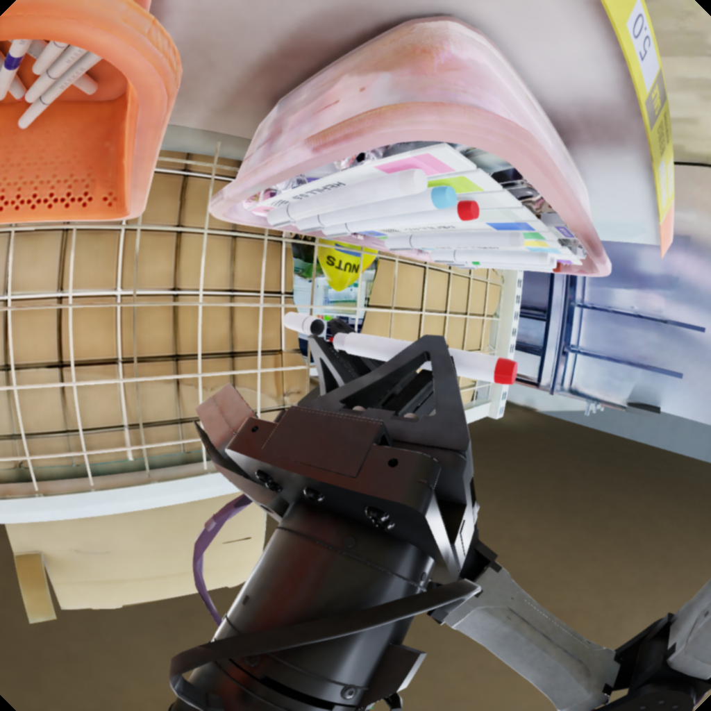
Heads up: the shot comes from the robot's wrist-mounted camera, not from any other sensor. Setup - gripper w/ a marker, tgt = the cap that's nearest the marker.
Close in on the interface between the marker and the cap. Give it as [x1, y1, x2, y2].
[280, 260, 380, 360]
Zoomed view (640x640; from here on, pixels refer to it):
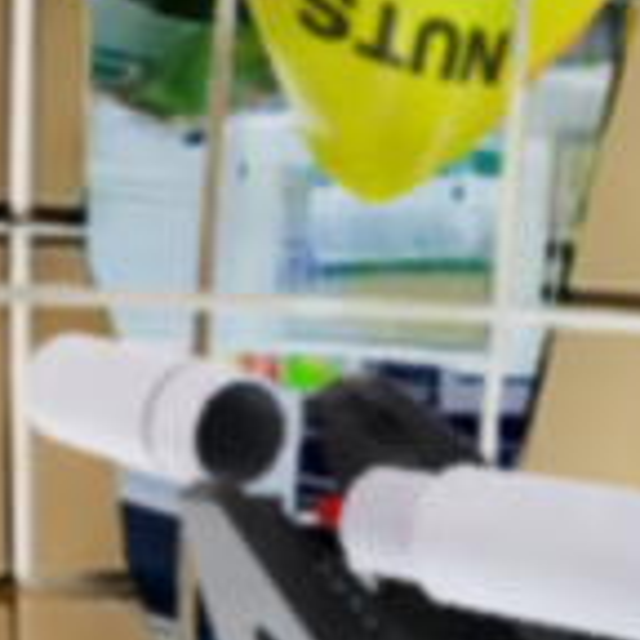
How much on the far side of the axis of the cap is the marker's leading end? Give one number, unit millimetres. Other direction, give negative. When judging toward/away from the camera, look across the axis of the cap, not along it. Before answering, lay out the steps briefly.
Leading end at [317, 509], cap at [240, 433]
Gap along the axis ≈ 20.2 mm
Pushed straight in, it lands at [213, 476]
Its miss has a component of 13.9 px towards the camera
Scale that way ≈ 7.81 px/mm
Offset = 13.9 / 7.81 = 1.8 mm
Final answer: -1.8
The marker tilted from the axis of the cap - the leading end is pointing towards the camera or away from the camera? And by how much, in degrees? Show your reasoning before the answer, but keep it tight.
If it were straight, the marker would be seen about 36° from end-on
It's seen about 48° from end-on
Its back end leans 48 - 36 = 12° away from the camera, so its leading end points towards the camera
Final answer: towards, 12 degrees
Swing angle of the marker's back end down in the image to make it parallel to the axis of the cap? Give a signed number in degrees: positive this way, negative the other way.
5
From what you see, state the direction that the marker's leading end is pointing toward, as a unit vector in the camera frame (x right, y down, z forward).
[-0.78, -0.16, 0.61]
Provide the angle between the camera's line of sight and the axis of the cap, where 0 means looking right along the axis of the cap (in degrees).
33 degrees
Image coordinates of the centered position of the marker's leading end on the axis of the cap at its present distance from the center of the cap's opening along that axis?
[346, 462]
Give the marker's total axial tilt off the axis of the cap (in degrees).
13 degrees
